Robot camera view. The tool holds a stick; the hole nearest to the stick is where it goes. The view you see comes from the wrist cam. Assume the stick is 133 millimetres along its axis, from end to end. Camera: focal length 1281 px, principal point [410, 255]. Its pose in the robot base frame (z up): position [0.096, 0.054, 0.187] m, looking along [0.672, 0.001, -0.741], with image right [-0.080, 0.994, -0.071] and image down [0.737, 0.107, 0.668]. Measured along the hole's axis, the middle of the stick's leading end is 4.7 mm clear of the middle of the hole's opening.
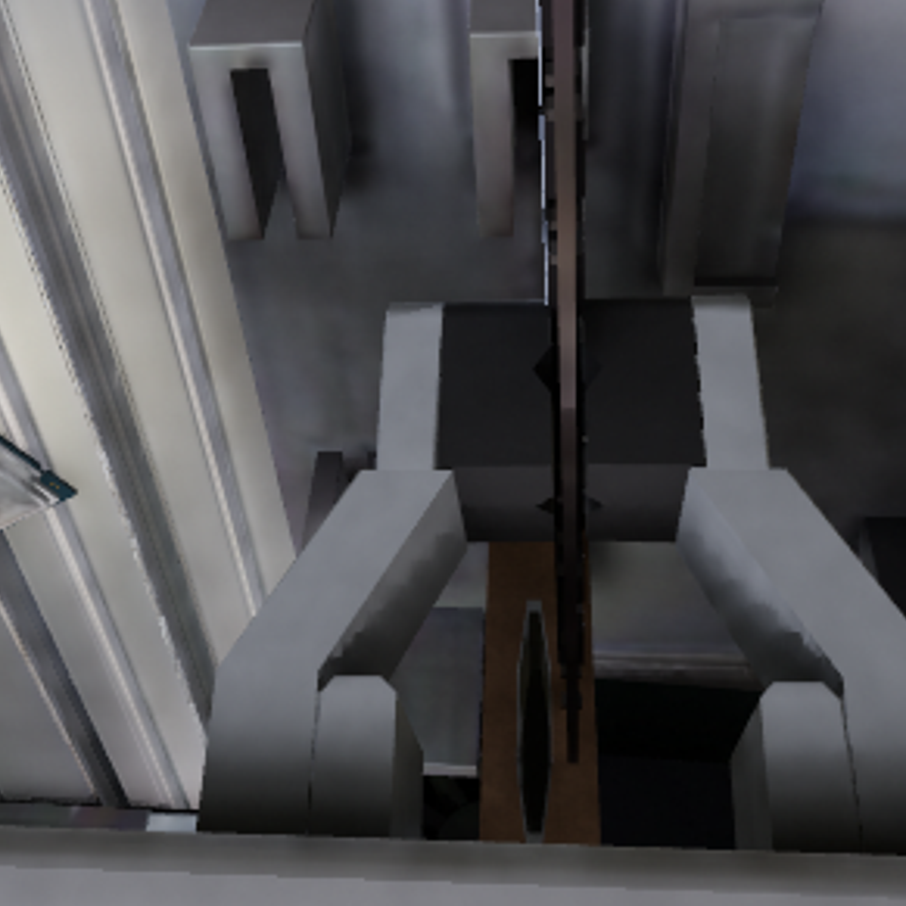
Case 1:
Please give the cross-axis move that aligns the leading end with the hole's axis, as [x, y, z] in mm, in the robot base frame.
[0.8, -4.8, 6.5]
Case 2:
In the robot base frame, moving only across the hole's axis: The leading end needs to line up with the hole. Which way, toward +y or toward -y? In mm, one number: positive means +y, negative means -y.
-5
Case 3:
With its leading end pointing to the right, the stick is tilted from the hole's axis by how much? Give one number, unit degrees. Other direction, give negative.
1
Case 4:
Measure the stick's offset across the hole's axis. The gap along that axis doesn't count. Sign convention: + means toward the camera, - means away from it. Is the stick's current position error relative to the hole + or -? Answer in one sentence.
The error is -.
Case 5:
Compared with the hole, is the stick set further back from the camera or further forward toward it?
Further back
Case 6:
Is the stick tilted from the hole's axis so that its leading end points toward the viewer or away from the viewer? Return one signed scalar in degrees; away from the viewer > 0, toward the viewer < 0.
3
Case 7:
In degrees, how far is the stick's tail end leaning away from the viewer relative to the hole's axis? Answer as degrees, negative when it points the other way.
-3
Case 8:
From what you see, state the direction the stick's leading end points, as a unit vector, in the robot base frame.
[0.98, 0.17, -0.06]
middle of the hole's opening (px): [534, 714]
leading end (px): [570, 651]
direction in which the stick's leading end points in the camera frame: [0.09, 0.70, 0.71]
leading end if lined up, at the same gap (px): [533, 696]
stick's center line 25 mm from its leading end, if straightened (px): [571, 538]
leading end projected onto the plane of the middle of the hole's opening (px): [570, 670]
